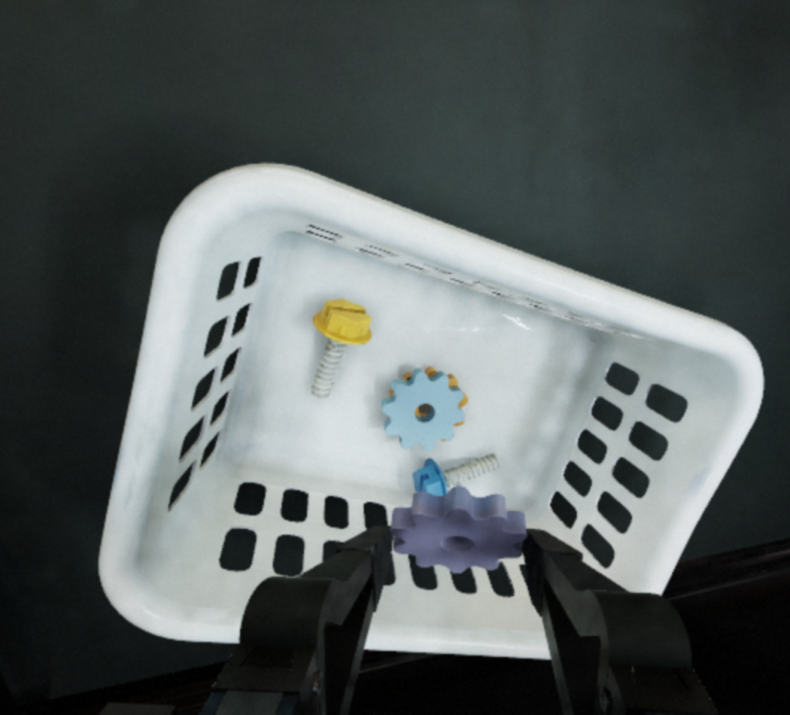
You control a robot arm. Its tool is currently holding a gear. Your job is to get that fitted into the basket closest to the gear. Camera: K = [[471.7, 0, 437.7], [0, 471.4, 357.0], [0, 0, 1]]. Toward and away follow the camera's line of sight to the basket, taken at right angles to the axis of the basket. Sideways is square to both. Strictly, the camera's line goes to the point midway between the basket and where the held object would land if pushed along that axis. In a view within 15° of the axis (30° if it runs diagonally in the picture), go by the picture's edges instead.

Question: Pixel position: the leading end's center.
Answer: (458, 522)
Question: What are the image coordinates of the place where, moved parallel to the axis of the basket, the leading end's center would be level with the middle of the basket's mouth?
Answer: (440, 481)
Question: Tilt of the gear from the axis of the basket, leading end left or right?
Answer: right
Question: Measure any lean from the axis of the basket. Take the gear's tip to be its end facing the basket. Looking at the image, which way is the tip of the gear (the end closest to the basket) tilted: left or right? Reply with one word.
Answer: right
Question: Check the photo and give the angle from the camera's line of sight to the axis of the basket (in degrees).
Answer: 35.8 deg
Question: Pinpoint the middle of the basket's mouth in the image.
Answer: (465, 470)
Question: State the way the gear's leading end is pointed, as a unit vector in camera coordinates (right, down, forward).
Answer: [0.05, -0.68, 0.73]
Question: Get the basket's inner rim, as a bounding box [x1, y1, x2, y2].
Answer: [134, 189, 743, 633]
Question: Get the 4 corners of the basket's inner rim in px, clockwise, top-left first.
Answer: (225, 189), (743, 365), (604, 633), (134, 594)
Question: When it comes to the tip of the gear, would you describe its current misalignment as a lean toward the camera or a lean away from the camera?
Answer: Toward
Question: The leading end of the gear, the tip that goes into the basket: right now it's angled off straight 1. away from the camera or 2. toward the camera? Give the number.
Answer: 2
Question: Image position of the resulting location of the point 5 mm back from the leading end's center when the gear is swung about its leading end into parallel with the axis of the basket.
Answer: (461, 530)
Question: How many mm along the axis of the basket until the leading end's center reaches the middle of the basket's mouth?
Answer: 29.8 mm
